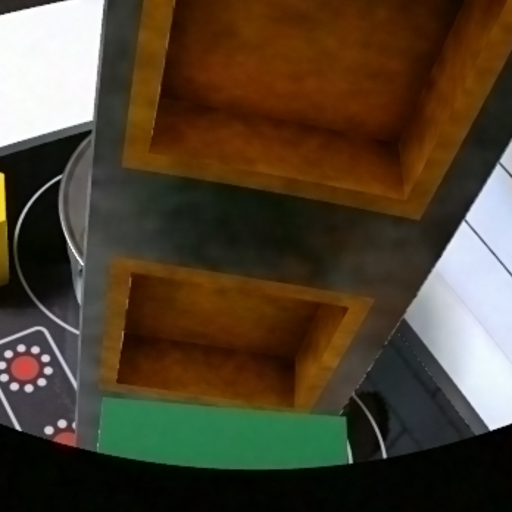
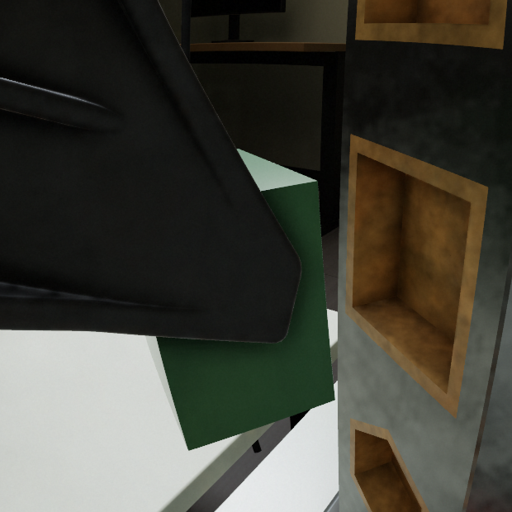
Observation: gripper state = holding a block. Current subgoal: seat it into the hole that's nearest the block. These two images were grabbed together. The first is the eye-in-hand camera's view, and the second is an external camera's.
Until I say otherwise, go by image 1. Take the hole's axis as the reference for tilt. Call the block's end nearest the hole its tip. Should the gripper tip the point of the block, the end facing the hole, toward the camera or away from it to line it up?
Away from it

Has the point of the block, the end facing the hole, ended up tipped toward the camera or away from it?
Toward the camera

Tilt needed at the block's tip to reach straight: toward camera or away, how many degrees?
Away, 3°

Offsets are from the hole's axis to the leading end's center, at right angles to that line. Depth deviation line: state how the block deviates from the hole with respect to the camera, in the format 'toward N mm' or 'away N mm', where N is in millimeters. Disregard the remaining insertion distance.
toward 4.9 mm

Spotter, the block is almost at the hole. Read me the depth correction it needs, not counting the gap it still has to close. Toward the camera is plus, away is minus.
-4.9 mm

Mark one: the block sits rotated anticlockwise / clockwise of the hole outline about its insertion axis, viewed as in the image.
anticlockwise

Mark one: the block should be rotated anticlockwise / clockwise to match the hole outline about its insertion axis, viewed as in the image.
clockwise

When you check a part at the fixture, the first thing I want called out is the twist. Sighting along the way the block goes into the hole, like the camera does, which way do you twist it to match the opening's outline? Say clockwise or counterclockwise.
clockwise
